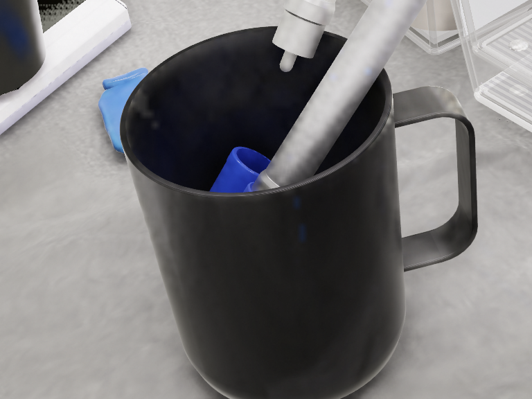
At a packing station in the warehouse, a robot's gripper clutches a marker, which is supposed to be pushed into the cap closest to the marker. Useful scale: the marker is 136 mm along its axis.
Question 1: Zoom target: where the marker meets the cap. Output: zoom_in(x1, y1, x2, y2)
zoom_in(70, 0, 380, 310)
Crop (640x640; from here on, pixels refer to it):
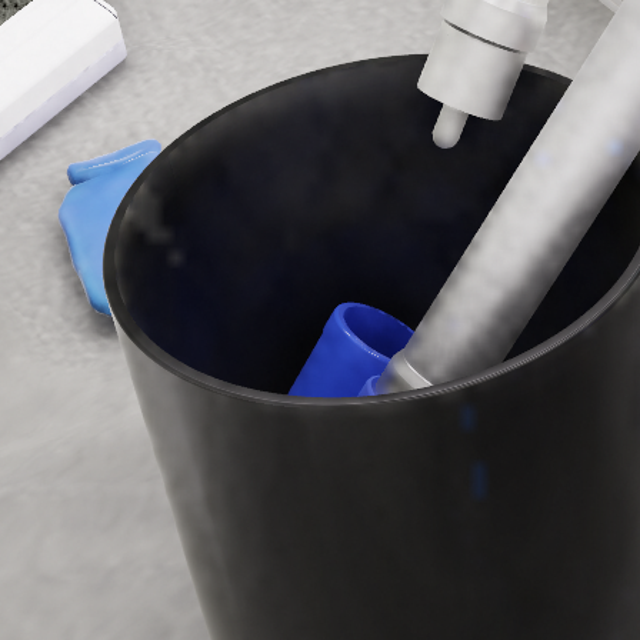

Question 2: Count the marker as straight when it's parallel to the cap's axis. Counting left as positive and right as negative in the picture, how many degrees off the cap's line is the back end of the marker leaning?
9°

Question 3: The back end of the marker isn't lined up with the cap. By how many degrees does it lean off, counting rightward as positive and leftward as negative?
-9°

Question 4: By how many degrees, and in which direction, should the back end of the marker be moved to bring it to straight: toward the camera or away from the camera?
7°, toward the camera

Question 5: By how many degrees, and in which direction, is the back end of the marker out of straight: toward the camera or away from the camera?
7°, away from the camera
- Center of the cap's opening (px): (385, 335)
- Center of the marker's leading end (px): (440, 147)
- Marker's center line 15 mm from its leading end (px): (477, 56)
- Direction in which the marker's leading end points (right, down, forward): [-0.37, 0.89, 0.28]
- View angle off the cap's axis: 68°
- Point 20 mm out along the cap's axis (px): (447, 232)
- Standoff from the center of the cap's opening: 31.5 mm
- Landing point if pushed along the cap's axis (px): (342, 312)
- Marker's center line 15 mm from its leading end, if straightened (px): (489, 65)
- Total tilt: 11°
